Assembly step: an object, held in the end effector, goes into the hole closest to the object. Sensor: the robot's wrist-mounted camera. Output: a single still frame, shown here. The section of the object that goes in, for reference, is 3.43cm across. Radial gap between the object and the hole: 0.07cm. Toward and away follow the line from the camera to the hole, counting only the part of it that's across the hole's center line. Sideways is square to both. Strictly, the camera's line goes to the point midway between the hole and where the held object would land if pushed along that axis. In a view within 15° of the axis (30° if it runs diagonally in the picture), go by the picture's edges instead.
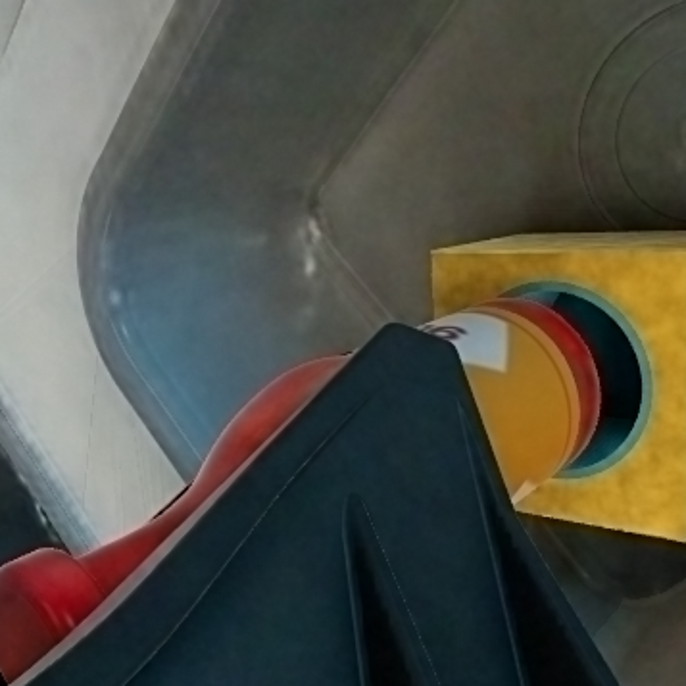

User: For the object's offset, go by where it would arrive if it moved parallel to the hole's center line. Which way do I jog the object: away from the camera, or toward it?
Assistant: toward
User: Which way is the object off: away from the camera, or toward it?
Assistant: away
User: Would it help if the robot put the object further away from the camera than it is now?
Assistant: No
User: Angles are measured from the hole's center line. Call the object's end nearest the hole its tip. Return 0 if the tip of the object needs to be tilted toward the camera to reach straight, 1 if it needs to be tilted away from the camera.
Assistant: 1
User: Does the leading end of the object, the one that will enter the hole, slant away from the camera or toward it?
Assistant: toward
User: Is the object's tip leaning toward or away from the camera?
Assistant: It's leaning toward the camera.
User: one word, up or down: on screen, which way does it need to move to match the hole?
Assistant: down
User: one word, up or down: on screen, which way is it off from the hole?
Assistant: up
